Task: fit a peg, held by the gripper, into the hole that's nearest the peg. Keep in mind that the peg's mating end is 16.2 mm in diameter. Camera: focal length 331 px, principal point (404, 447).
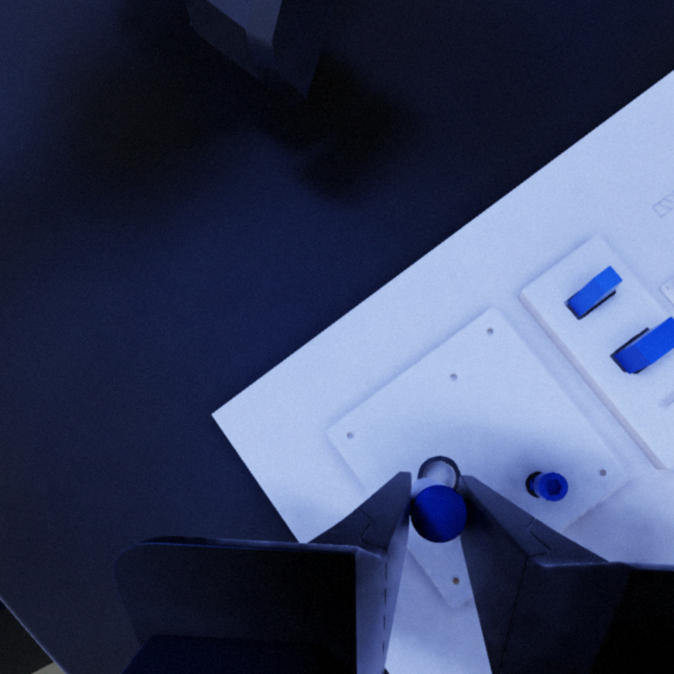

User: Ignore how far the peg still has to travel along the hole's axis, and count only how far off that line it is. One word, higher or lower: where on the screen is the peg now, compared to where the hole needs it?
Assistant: lower
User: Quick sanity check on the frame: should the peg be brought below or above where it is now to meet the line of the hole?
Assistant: Above
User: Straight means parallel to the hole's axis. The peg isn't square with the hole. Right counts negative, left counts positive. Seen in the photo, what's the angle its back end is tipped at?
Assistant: -3°
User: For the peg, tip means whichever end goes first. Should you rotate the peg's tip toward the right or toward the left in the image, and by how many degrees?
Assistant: Toward the right, 3°
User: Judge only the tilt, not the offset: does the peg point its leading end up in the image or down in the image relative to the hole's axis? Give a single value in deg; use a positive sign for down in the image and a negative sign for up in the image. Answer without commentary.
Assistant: -1
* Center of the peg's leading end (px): (426, 496)
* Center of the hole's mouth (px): (439, 477)
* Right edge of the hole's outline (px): (456, 477)
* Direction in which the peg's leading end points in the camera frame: [0.00, 0.05, 1.00]
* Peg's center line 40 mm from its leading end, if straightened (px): (428, 506)
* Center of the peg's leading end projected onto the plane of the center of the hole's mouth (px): (426, 492)
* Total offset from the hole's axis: 10 mm
